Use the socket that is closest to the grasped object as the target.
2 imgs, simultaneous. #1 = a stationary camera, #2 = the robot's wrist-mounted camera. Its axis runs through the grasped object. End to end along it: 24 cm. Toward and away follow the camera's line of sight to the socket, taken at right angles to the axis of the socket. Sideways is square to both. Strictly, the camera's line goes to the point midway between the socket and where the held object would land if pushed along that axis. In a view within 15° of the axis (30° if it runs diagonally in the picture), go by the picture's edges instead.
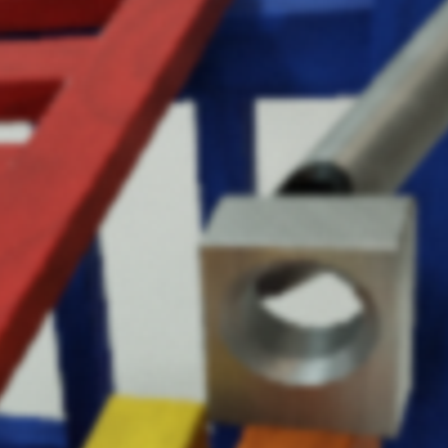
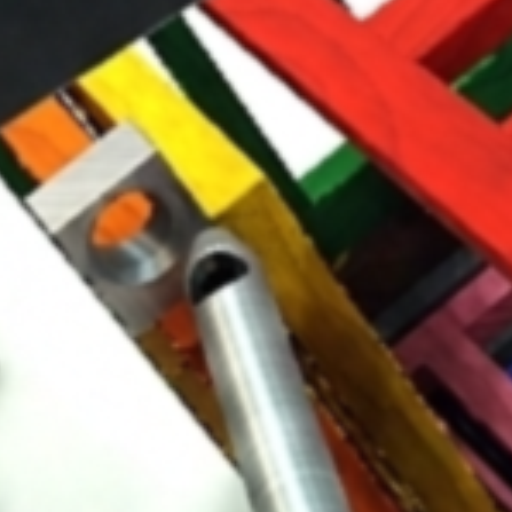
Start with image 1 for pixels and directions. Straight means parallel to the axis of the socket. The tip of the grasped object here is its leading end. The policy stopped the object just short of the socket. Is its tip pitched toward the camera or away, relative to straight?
Its tip is pitched away from the camera.
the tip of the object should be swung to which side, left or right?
right
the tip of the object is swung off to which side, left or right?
left
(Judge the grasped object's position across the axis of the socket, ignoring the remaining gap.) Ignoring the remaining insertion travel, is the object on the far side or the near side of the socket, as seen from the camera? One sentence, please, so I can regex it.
It is on the far side.
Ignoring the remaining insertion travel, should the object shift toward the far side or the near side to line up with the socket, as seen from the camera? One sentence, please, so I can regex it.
It should shift toward the near side.
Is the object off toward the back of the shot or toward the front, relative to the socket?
Toward the back
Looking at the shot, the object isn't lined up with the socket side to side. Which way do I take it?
Right
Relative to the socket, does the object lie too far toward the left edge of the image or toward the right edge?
It lies too far toward the left edge.
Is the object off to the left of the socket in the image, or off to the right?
It's off to the left.
